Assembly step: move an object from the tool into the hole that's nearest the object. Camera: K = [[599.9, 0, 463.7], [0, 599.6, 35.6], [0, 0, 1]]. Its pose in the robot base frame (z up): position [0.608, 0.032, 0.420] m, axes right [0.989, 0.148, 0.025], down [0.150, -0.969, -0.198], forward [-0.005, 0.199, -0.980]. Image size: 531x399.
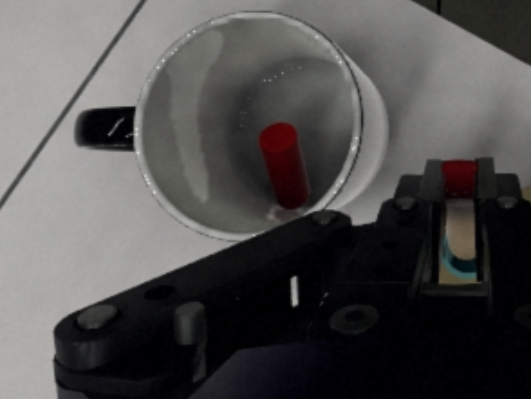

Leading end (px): x=466, y=240
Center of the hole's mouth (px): x=468, y=249
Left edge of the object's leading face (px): x=448, y=243
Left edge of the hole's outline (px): x=445, y=253
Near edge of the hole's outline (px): x=471, y=272
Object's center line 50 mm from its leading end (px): x=462, y=208
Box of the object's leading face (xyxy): [448, 221, 484, 259]
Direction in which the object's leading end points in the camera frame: [0.03, 0.51, 0.86]
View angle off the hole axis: 20°
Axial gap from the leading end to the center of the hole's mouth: 5.6 mm
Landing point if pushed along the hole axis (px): x=467, y=245
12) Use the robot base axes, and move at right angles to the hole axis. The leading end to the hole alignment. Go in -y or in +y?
-y
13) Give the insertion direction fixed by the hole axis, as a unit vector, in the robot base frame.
[0.15, -0.45, -0.88]
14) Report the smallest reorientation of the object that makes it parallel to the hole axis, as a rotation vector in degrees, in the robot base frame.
[-9, -3, 0]
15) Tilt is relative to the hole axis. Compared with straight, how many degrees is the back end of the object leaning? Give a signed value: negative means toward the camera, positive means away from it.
-9°
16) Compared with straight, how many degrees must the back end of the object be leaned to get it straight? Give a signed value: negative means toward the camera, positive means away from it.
+9°
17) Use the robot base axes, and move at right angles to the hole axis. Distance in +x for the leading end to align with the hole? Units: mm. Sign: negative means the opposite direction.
0.8
